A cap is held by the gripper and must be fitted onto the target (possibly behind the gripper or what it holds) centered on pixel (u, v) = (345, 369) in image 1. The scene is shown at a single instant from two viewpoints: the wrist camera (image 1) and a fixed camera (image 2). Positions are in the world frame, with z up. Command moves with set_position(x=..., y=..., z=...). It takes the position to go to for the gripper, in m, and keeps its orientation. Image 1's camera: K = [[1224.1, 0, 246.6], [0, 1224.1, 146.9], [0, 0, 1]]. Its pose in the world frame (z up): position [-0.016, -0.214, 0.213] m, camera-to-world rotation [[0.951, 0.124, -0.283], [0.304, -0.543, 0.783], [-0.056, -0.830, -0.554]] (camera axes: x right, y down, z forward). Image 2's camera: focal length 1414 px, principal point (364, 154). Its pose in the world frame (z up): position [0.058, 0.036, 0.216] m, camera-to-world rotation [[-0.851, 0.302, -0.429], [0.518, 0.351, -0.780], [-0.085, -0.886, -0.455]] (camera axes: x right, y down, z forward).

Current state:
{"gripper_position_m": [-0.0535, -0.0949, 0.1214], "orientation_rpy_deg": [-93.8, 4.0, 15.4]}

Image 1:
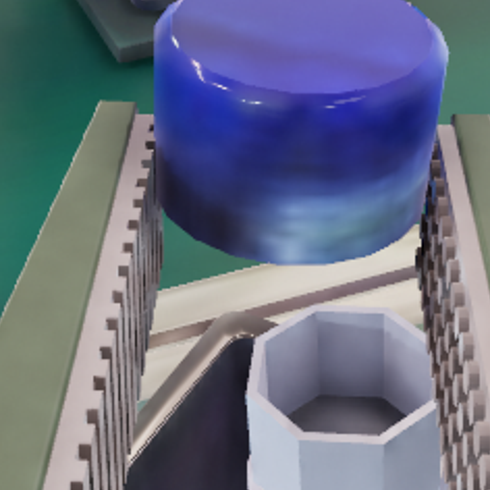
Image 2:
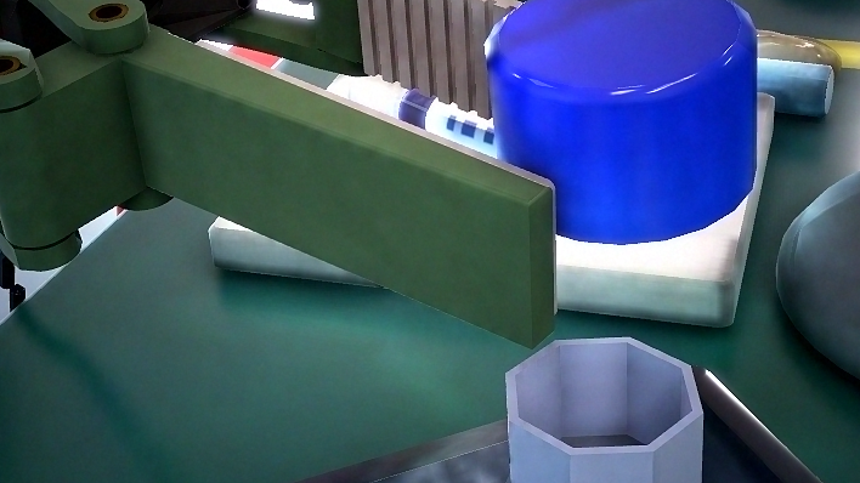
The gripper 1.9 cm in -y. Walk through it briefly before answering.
Now at [-0.0535, -0.0949, 0.1214]
Move by [0.0000, -0.0190, 0.0000]
x: -0.0535 + 0.0000 = -0.0535
y: -0.0949 - 0.0190 = -0.1139
z: 0.1214 + 0.0000 = 0.1214
Answer: set_position(x=-0.0535, y=-0.1139, z=0.1214)

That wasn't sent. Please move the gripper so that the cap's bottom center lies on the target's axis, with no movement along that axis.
set_position(x=-0.0471, y=-0.0928, z=0.1214)
